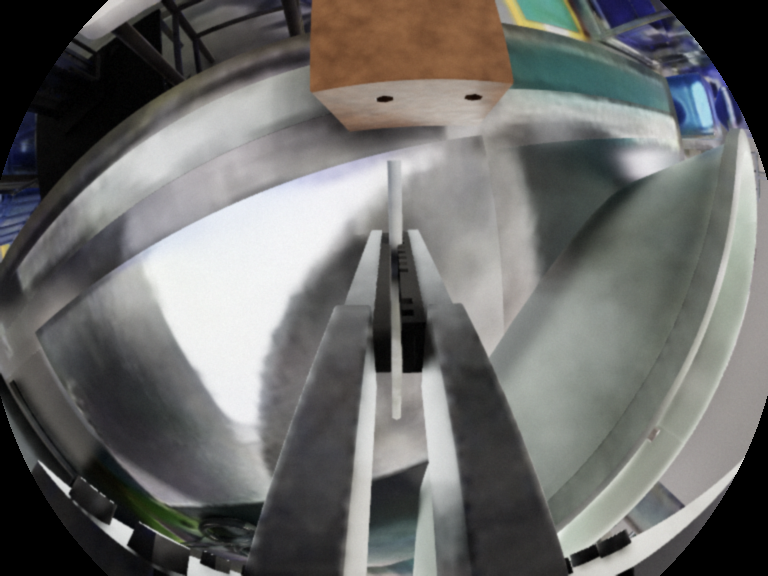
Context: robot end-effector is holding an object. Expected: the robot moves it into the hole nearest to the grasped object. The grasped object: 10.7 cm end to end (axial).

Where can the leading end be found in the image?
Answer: (394, 160)
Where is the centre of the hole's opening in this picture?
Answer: (384, 99)
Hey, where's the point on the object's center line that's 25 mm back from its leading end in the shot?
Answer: (395, 244)
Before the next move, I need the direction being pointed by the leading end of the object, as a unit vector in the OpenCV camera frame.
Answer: [-0.03, -0.89, -0.45]
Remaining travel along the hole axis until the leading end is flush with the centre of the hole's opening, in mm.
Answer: 18.2 mm
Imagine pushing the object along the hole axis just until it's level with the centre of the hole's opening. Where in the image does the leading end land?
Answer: (390, 101)
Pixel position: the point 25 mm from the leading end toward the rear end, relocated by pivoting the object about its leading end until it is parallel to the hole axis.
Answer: (399, 247)
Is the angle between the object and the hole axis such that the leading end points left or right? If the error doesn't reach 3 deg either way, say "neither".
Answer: neither
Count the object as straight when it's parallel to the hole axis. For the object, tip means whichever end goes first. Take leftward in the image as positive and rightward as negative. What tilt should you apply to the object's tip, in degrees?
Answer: 2°
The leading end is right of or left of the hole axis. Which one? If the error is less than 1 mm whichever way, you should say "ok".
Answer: right
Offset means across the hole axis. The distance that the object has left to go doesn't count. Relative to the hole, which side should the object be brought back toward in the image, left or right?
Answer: Left
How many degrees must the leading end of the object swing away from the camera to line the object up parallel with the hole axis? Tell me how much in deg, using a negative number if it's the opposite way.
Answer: 10
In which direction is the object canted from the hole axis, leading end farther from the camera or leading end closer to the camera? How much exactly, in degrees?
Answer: 10 deg closer
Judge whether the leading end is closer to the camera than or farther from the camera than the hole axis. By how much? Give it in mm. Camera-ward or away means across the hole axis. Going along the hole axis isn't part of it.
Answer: 1.9 mm farther
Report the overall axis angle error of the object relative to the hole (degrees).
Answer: 10
